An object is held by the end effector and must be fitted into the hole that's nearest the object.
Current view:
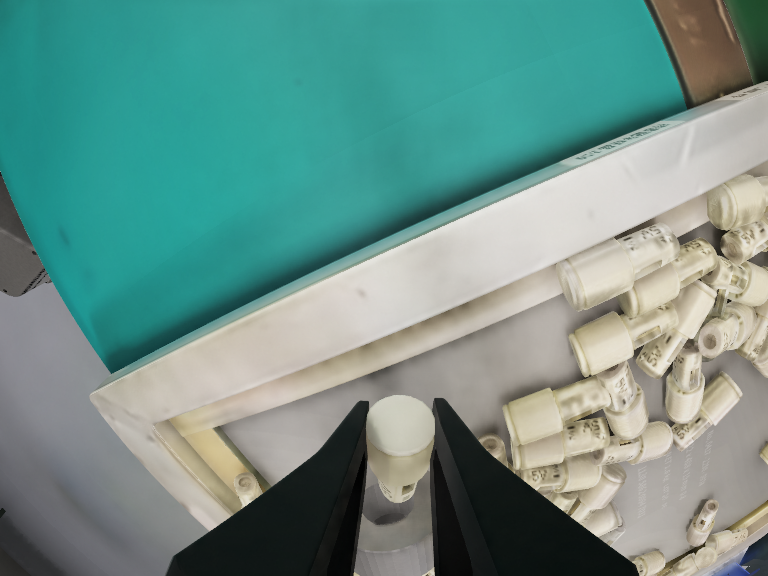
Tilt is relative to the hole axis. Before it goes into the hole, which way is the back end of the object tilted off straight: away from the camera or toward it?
The back end is tilted 19° toward the camera.
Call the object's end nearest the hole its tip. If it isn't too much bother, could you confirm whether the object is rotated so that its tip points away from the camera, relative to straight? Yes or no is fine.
Yes
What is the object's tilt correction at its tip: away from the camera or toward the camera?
The tip needs 19° toward the camera.
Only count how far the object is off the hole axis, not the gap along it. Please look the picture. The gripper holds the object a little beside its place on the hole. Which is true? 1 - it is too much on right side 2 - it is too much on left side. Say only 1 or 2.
1
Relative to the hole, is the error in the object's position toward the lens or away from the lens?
Toward the lens
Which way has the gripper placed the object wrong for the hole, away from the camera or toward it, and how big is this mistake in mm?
Toward the camera, 5 mm.
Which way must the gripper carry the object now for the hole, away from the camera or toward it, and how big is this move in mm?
Away from the camera, 5 mm.
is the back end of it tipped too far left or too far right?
right
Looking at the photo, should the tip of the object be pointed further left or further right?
It should be pointed further right.
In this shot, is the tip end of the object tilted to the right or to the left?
It's tilted to the left.
